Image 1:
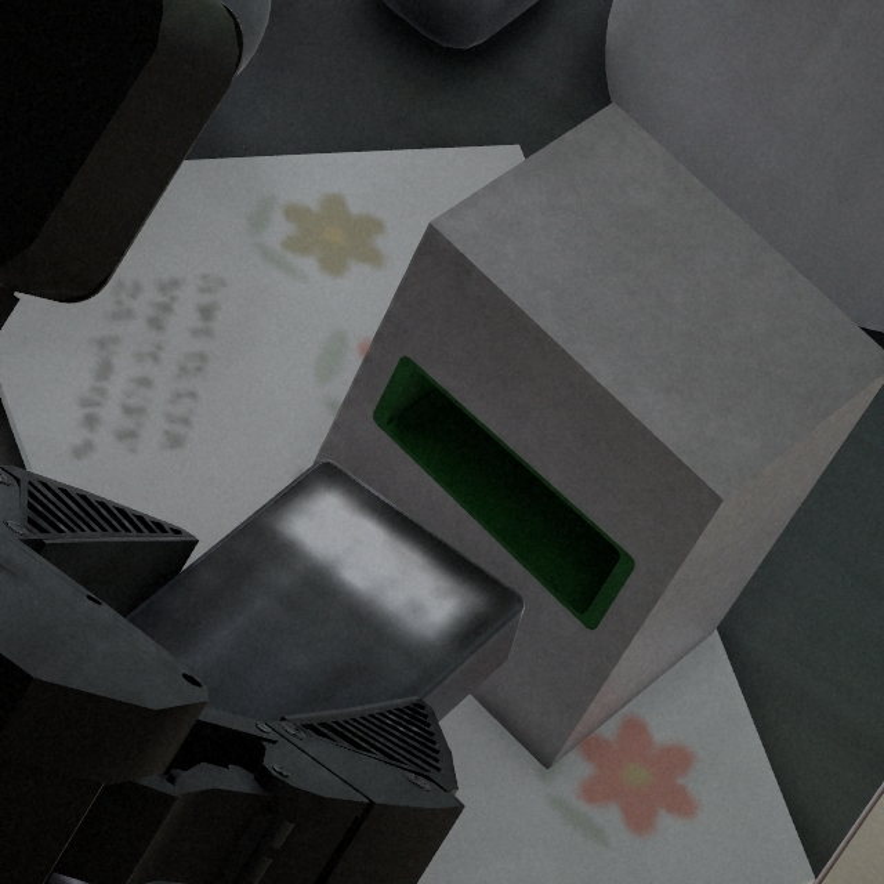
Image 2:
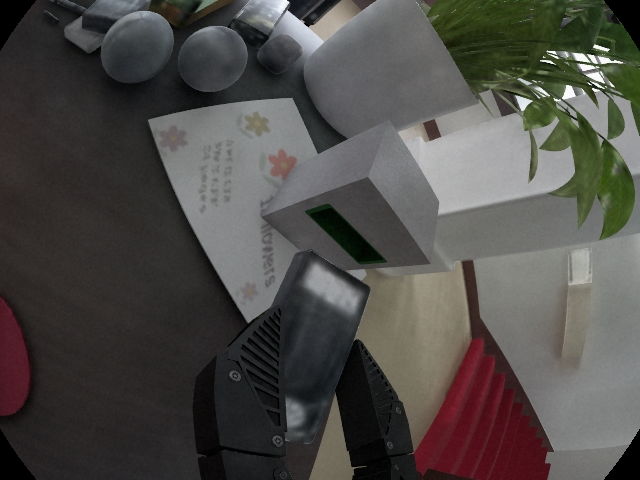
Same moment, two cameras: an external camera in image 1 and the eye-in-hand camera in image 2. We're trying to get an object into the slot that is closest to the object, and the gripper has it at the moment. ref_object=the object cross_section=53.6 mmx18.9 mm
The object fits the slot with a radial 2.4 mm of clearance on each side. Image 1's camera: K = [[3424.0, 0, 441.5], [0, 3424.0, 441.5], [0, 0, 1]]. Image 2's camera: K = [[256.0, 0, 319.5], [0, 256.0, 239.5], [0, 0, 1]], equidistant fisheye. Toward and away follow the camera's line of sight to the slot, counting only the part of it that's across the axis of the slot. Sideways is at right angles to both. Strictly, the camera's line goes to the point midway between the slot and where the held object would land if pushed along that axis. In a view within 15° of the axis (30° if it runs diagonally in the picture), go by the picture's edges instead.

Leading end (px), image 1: [420, 549]
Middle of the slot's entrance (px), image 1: [500, 488]
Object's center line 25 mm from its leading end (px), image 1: [340, 618]
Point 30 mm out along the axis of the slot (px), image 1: [405, 559]
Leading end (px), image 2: [335, 269]
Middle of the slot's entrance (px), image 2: [348, 238]
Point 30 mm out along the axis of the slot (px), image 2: [333, 275]
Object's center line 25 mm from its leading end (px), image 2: [321, 305]
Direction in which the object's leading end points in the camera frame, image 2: [0.36, -0.83, 0.42]
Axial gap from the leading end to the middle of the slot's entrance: 25.3 mm
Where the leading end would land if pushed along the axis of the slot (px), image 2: [348, 238]
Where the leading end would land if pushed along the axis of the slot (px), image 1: [500, 490]
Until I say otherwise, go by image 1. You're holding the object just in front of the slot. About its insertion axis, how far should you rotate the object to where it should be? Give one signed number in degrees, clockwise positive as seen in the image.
+8°
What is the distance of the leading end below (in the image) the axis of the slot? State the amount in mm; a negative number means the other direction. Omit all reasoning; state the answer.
+0.3
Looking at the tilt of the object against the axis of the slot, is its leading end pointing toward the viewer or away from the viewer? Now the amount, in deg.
Toward, 2°
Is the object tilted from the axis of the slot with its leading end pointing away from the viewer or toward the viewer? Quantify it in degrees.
Toward, 2°
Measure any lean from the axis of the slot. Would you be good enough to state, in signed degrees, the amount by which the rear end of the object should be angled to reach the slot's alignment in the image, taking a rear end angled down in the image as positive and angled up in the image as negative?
-3°
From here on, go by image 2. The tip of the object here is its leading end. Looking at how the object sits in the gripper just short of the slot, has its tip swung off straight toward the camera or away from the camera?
Its tip has swung 4° toward the camera.
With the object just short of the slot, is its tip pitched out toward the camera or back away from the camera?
Out toward the camera
